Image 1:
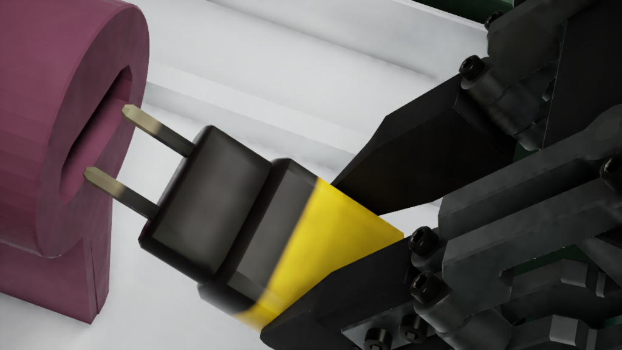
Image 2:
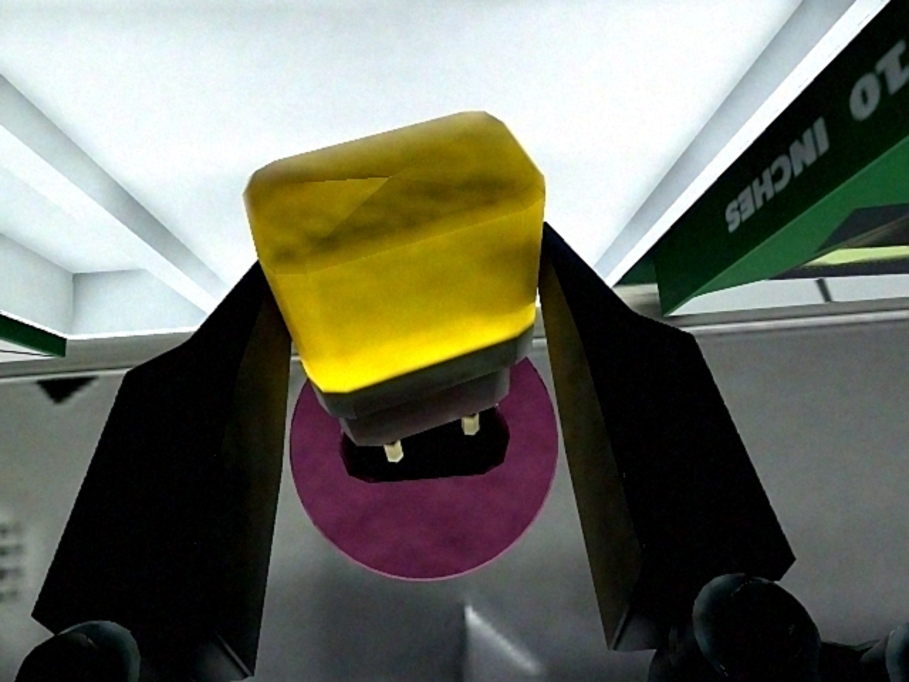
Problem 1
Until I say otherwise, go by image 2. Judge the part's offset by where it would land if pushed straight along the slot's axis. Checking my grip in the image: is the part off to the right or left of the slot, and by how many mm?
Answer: Right, 2 mm
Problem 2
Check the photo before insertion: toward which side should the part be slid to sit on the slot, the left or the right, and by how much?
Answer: The left, 2 mm
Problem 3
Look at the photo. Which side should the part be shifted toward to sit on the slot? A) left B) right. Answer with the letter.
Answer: A
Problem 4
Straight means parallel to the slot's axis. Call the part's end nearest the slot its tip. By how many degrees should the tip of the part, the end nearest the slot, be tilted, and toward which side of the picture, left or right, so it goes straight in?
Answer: 4° to the left
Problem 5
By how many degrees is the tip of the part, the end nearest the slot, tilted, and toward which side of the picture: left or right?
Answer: 4° to the right
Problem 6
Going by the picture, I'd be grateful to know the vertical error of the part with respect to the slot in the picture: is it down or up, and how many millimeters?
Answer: Down, 1 mm
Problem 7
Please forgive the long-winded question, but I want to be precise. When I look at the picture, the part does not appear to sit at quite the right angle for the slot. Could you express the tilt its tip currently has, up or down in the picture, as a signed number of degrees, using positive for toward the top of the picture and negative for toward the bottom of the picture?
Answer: -24°
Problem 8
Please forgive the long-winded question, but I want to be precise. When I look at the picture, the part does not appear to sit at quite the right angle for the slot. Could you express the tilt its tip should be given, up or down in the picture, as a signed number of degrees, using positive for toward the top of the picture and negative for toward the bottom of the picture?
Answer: +24°
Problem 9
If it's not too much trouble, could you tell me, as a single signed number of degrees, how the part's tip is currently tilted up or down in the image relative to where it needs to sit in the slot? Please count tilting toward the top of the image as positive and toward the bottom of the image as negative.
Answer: -24°
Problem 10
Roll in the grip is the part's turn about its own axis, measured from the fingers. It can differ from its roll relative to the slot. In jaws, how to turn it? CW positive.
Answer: +16°
